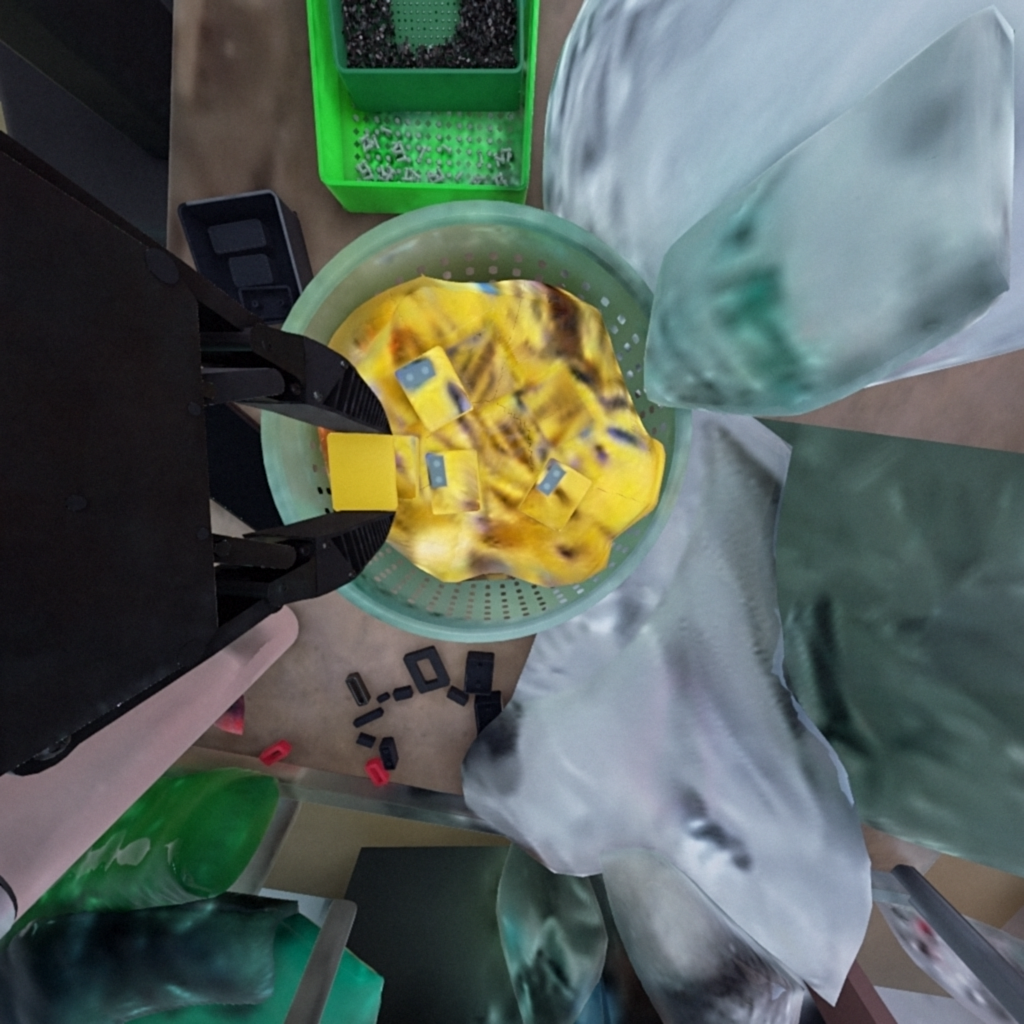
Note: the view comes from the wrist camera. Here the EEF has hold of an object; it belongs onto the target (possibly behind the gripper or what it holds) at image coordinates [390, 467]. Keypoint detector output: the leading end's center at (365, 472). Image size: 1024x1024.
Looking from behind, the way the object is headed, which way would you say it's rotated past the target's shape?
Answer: Counterclockwise.
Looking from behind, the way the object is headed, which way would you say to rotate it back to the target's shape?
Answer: Clockwise.
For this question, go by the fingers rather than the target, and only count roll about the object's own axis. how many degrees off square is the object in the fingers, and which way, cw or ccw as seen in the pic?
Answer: 2° ccw
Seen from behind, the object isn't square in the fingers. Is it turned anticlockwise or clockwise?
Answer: anticlockwise
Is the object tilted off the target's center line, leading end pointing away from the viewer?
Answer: Yes
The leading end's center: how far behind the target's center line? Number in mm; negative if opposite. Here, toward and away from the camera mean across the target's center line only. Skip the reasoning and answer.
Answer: 3
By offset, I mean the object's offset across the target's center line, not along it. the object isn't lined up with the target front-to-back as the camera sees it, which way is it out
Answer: back, away from the camera
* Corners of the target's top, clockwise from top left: (363, 433), (416, 436), (416, 500), (366, 497)
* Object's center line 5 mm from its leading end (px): (362, 472)
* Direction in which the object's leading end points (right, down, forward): [-0.14, -0.14, 0.98]
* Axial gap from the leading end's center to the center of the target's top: 28 mm
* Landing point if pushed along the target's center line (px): (384, 466)
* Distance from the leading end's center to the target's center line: 4 mm
